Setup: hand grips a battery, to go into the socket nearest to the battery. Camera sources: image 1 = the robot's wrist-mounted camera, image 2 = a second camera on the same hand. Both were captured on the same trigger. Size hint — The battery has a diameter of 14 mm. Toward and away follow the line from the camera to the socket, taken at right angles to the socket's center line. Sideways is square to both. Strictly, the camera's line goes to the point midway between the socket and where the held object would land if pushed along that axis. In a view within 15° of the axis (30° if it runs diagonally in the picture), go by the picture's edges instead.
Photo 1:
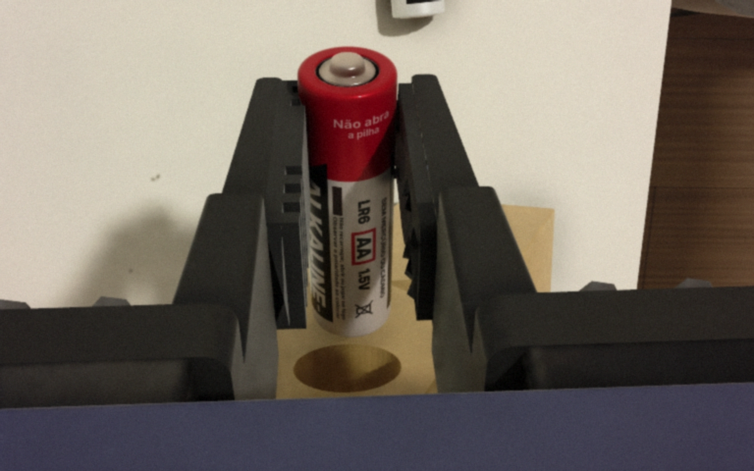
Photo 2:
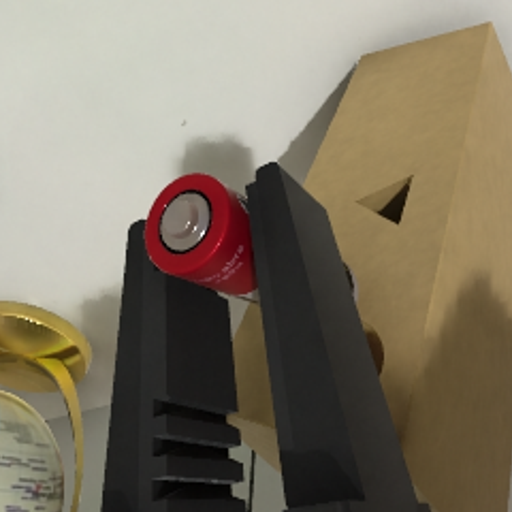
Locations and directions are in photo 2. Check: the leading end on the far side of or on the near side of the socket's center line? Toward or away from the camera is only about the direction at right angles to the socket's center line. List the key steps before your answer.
Photo 2: leading end at [326, 291], socket at [338, 360]
Photo 1: leading end at [351, 310], socket at [347, 366]
Let g be the gap along the axis, d the offset away from photo 2's camera, and s the offset to the right in photo 2
s ≈ 6.6 mm
In photo 2 it looks 10.6 mm out along the axis: 0.62 g + 0.78 d - 0.04 s = 10.6
In photo 1 it looks 9.9 mm out along the axis: 0.9 g + 0.38 d + 0.22 s = 9.9
Solving: g = 5.3 mm, d = 9.7 mm
Answer: far side
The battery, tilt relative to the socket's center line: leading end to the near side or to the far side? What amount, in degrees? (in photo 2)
far side, 22 degrees
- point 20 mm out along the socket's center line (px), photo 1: [344, 253]
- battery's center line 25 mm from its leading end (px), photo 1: [349, 201]
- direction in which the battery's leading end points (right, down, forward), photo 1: [-0.01, 0.75, 0.67]
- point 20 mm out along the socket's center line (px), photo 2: [286, 299]
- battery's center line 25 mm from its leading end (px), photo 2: [268, 262]
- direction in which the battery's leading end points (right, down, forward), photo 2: [0.52, 0.43, 0.74]
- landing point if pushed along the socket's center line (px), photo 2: [338, 306]
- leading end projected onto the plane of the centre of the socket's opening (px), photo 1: [352, 337]
